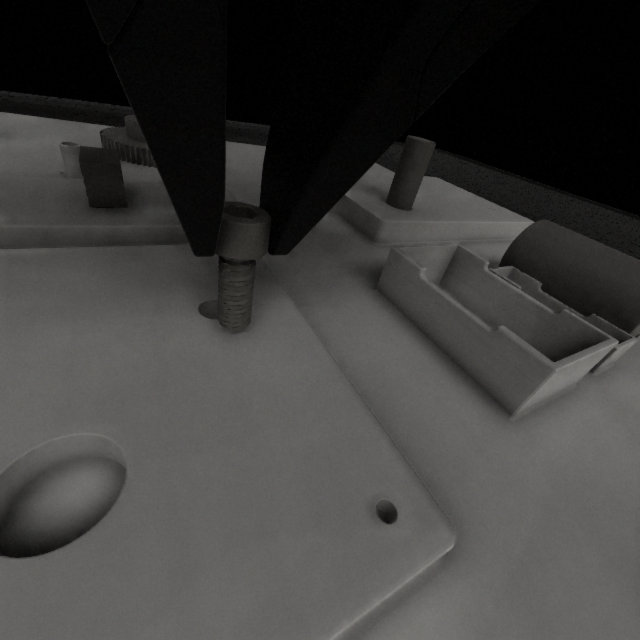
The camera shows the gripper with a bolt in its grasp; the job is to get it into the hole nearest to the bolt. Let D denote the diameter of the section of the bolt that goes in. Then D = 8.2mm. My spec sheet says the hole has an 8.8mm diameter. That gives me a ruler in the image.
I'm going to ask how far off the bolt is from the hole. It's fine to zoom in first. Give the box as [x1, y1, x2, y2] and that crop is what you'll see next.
[130, 170, 350, 390]
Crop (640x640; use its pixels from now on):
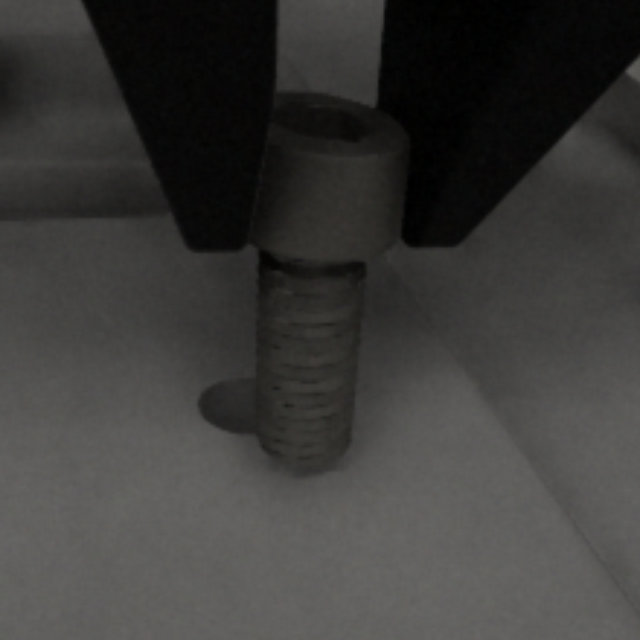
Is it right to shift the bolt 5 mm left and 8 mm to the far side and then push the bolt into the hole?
Yes. It's already straight, so go ahead.
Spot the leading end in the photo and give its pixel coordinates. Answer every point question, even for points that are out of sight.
(303, 437)
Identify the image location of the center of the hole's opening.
(249, 403)
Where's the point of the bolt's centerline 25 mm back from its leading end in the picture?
(318, 164)
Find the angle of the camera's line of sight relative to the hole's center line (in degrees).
53°
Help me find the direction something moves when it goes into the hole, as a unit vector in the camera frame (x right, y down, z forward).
[-0.20, 0.78, 0.60]
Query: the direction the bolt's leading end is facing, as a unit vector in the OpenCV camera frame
[-0.20, 0.79, 0.57]
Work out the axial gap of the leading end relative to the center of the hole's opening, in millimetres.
2 mm
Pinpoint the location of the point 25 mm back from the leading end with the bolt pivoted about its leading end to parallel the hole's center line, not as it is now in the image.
(317, 168)
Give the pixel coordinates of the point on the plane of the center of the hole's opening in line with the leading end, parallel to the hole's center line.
(302, 457)
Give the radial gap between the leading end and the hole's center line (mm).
9 mm
